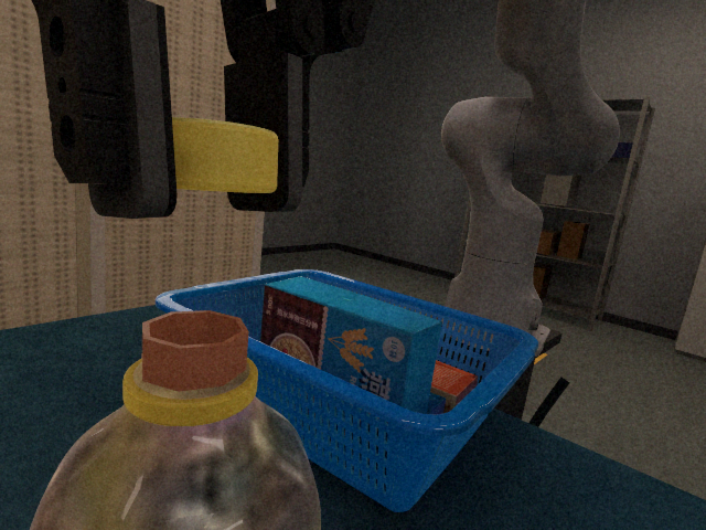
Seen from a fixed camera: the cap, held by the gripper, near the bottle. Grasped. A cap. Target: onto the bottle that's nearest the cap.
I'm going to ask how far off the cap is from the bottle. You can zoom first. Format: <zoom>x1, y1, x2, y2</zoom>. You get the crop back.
<zoom>10, 60, 320, 370</zoom>
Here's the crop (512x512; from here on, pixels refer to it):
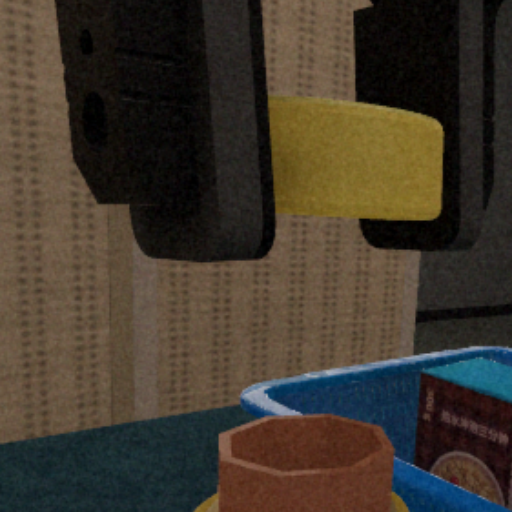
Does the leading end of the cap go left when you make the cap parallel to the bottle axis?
Yes
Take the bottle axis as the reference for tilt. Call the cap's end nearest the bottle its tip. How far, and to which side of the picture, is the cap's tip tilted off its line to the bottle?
2.4° to the right
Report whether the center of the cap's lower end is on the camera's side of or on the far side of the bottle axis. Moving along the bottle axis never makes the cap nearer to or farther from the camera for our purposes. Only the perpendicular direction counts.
Far side
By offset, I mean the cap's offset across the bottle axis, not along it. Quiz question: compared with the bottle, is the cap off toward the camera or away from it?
Away from it
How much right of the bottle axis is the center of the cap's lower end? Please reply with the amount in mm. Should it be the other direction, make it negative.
2.1
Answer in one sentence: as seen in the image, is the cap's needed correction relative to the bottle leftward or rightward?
Its needed correction is leftward.
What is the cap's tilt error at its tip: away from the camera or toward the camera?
The tip is off by 2.5° toward the camera.
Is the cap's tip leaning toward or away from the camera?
It's leaning toward the camera.
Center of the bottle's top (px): [307, 441]
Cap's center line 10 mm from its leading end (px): [334, 139]
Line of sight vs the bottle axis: 68.5°
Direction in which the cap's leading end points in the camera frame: [-0.07, 0.98, 0.18]
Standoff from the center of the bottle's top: 31.8 mm
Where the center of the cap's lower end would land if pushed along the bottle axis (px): [323, 429]
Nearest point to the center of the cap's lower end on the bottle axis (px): [317, 214]
